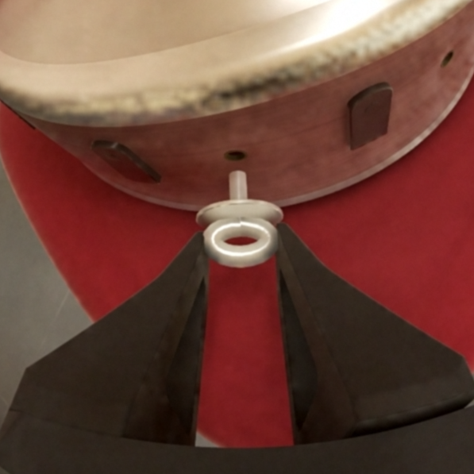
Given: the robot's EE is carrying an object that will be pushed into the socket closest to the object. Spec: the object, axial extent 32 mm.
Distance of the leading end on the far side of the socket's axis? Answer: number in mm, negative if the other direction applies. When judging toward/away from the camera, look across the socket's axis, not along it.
+2.9
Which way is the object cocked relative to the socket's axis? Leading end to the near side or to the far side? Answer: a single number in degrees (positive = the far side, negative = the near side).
+5.6
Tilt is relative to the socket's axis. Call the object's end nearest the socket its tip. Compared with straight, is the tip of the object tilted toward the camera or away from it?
The tip is tilted 5.6° away from the camera.
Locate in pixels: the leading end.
(237, 174)
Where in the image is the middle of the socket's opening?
(235, 156)
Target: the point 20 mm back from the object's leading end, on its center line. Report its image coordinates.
(240, 230)
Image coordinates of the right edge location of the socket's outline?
(245, 155)
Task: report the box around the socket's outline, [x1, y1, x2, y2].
[226, 152, 245, 160]
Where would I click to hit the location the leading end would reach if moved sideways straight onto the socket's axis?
(236, 171)
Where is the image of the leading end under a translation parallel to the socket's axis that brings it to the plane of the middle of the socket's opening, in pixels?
(236, 159)
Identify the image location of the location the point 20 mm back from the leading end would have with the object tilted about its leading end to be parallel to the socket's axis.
(241, 232)
